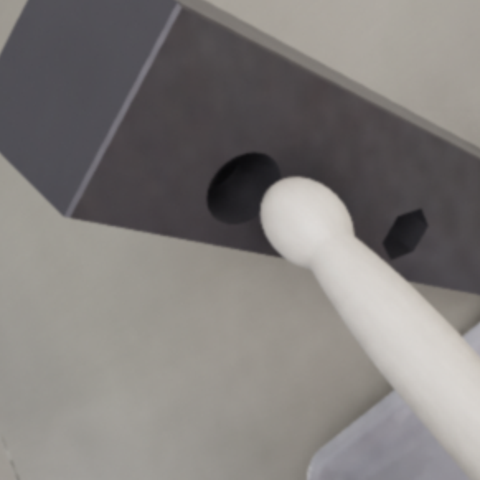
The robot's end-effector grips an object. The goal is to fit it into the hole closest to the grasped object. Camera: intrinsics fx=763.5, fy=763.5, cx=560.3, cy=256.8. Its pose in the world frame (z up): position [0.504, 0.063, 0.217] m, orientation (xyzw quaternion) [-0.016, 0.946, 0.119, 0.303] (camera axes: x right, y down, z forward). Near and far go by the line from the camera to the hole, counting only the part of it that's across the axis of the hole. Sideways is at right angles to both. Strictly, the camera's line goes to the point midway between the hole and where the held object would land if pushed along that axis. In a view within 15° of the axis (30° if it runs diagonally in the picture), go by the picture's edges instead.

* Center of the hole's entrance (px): [245, 189]
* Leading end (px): [277, 188]
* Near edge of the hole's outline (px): [219, 169]
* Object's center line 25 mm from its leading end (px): [356, 280]
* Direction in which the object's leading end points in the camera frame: [-0.67, -0.68, 0.29]
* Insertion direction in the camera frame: [-0.75, -0.51, 0.41]
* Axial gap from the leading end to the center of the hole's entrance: 5.8 mm
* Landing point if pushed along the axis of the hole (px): [258, 173]
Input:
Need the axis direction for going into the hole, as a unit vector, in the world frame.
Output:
[0.90, -0.43, 0.00]
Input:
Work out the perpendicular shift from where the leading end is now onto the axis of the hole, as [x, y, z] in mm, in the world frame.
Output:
[1.3, 2.6, 2.5]
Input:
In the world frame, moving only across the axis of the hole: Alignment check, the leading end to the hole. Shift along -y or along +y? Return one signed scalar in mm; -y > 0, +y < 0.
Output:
-2.6
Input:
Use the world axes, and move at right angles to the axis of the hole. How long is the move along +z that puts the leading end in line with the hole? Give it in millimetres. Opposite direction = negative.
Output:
2.5
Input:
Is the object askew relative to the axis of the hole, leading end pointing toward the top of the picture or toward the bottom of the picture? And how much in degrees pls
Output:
9° up
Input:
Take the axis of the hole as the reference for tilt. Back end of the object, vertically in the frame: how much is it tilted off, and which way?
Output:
9°, down
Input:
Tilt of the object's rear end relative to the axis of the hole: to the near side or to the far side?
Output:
Far side
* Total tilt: 13°
